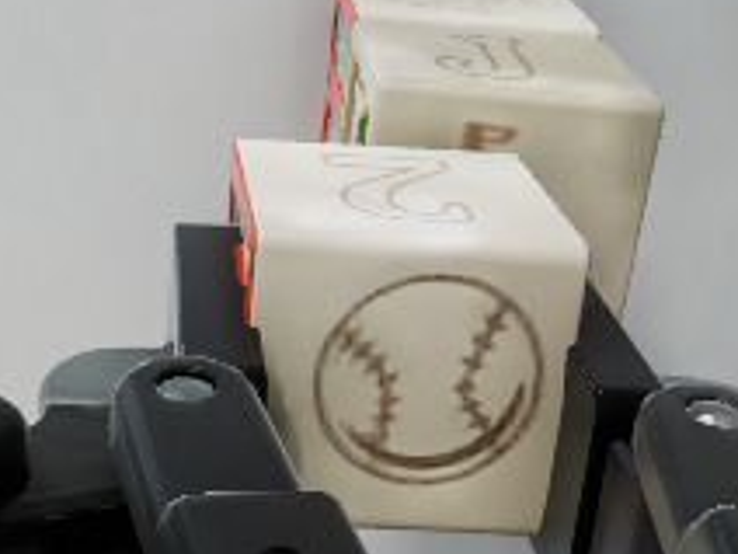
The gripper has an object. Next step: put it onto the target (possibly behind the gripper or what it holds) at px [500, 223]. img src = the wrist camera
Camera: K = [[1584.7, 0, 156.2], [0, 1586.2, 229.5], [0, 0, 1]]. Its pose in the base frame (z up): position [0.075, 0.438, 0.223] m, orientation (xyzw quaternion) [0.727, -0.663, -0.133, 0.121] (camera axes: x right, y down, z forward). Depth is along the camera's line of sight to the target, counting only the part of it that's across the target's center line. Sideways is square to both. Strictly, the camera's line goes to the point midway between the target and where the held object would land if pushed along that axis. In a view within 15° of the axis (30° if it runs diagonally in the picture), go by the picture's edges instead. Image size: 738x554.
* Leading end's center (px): [360, 273]
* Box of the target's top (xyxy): [340, 78, 669, 360]
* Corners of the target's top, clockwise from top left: [376, 78], [669, 104], [616, 360], [340, 334]
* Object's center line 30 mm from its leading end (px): [406, 392]
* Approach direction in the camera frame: [0.03, -0.35, 0.94]
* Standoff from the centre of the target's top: 3 mm
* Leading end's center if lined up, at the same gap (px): [504, 231]
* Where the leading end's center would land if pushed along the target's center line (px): [358, 265]
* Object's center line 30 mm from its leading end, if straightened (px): [389, 397]
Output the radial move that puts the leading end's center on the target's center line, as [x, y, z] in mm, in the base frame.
[6.4, -14.7, 0.0]
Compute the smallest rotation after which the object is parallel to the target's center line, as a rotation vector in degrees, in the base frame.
[-3, -1, 0]
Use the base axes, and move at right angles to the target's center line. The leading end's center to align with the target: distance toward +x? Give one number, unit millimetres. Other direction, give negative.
6
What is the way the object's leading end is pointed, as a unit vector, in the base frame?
[-0.02, 0.05, -1.00]
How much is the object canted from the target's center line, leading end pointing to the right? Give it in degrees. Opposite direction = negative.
-3
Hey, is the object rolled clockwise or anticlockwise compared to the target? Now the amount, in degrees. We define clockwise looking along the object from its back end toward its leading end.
Anticlockwise, 1°
